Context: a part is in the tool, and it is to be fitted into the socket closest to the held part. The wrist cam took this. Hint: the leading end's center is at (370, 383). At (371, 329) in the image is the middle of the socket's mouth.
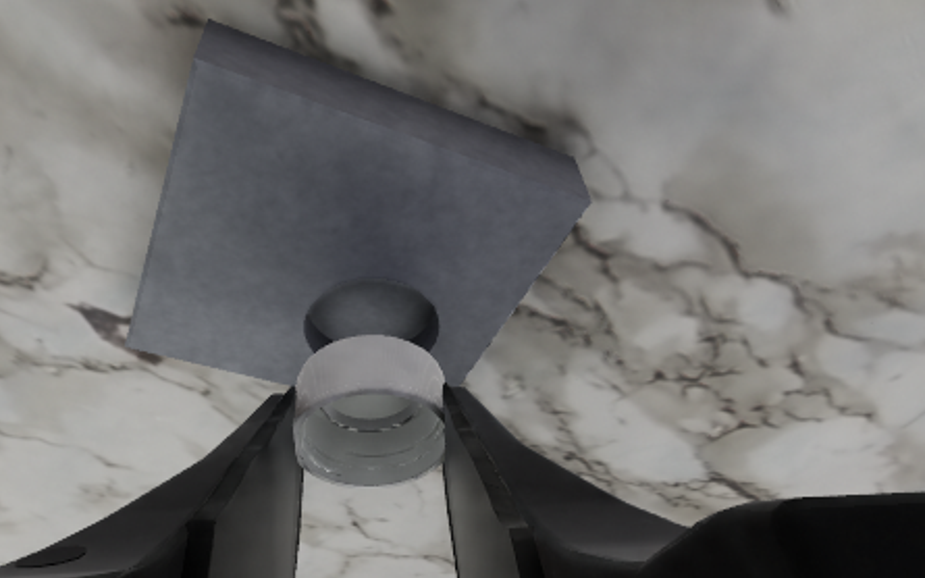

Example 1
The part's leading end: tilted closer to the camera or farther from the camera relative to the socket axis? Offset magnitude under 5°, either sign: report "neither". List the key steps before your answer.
Leading end at (370, 383)
10 mm back along its center line: (371, 422)
If it were straight, that would be at (371, 423)
The difference has a component of 0.3 px closer to the camera
At about 3.22 px/mm, that's 0.3 / 3.22 = 0.1 mm
Its tail end leans asin(0.1 / 10) = 1° that way, so its leading end points farther from the camera
=> neither
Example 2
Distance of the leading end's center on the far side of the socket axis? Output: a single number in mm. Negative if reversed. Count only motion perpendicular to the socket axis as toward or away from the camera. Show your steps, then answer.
Leading end at (370, 383), socket at (371, 329)
Gap along the axis ≈ 24.5 mm
Pushed straight in, it lands at (369, 302)
Its miss has a component of 27.6 px closer to the camera
Scale that way ≈ 3.12 px/mm
Offset = 27.6 / 3.12 = 8.8 mm
=> -8.8
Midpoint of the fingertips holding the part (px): (369, 381)
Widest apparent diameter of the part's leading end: 147 px
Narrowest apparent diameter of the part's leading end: 98 px
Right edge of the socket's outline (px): (439, 328)
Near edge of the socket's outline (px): (371, 278)
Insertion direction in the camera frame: [-0.04, -0.69, 0.72]
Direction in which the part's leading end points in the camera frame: [-0.05, -0.68, 0.73]
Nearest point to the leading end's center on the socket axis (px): (373, 411)
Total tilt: 1°
